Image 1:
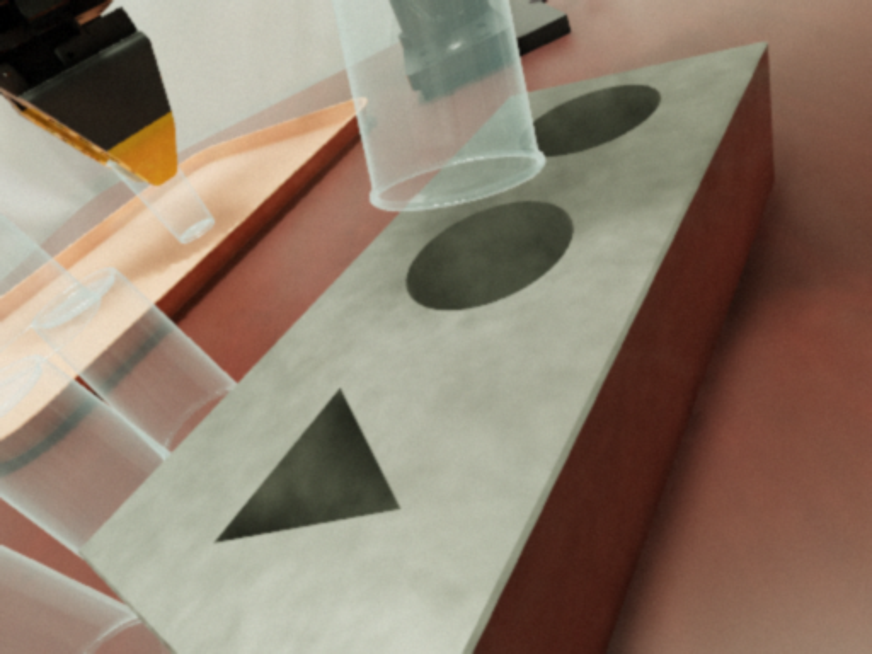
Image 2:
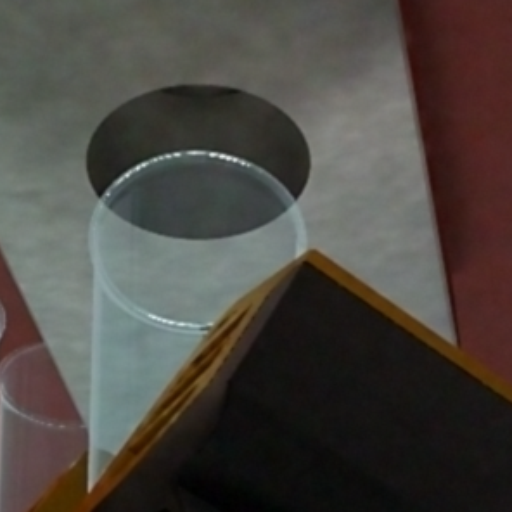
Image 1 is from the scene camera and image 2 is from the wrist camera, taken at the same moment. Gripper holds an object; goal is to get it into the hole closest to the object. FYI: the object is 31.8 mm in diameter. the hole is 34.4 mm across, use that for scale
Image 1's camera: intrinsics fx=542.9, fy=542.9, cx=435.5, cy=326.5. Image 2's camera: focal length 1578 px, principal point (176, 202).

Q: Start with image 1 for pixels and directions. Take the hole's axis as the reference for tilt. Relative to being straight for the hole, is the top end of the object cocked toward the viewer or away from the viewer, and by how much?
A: Away from the viewer, 9°

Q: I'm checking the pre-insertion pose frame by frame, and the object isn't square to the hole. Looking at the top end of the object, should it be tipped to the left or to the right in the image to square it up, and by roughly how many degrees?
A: To the left, about 11°

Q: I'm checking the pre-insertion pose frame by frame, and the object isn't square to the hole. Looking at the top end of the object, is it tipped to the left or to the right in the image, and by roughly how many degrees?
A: To the right, about 11°

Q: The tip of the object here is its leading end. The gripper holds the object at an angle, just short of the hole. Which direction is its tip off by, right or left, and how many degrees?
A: Left, 11 degrees
